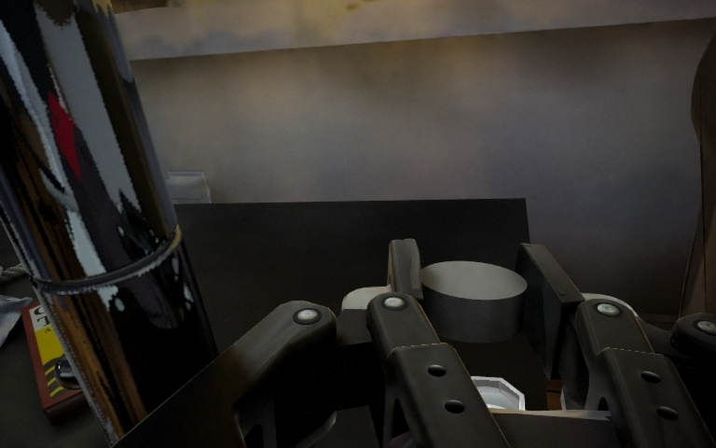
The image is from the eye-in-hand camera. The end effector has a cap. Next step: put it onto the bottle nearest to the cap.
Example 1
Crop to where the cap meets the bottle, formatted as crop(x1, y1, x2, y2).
crop(320, 188, 580, 448)
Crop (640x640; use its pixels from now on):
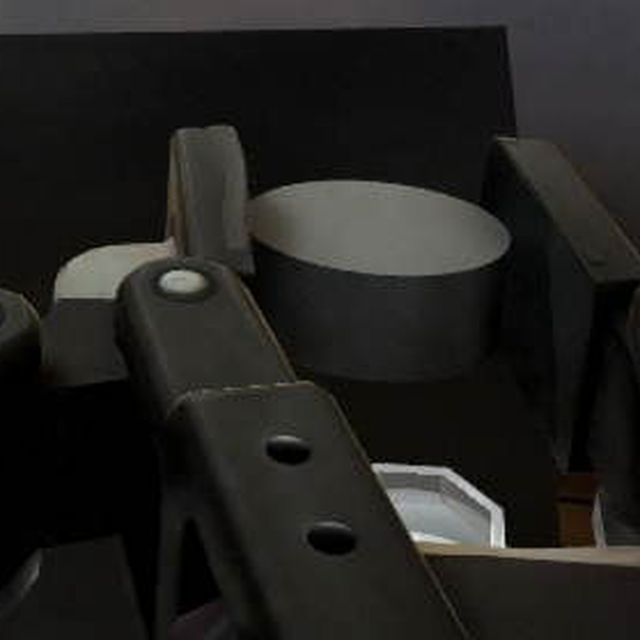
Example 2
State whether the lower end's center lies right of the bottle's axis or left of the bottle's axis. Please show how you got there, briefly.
Lower end at [366, 321], bottle at [409, 531]
Gap along the axis ≈ 33.7 mm
Pushed straight on, it lands at [373, 531]
Its miss has a component of 35.5 px left
Scale that way ≈ 8.11 px/mm
Offset = 35.5 / 8.11 = 4.4 mm
So: left
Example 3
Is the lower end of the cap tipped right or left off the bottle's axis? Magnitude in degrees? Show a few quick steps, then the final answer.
Lower end at [366, 321]
10 mm back along its center line: [372, 240]
If it were straight, that would be at [363, 251]
The difference has a component of 9.3 px right
At about 9.09 px/mm, that's 9.3 / 9.09 = 1.0 mm
Its tail end leans asin(1.0 / 10) = 6° that way, so its lower end points left
So: left, 6°
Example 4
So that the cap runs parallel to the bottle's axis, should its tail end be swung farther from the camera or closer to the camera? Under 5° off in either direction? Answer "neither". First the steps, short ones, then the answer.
Lower end at [366, 321]
10 mm back along its center line: [372, 240]
If it were straight, that would be at [363, 251]
The difference has a component of 13.5 px farther from the camera
At about 5.29 px/mm, that's 13.5 / 5.29 = 2.6 mm
Its tail end leans asin(2.6 / 10) = 15° that way, so its lower end points closer to the camera
So: closer
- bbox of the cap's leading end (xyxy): [237, 271, 498, 381]
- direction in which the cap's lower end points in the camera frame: [-0.02, 0.96, 0.27]
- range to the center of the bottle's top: 18.9 cm
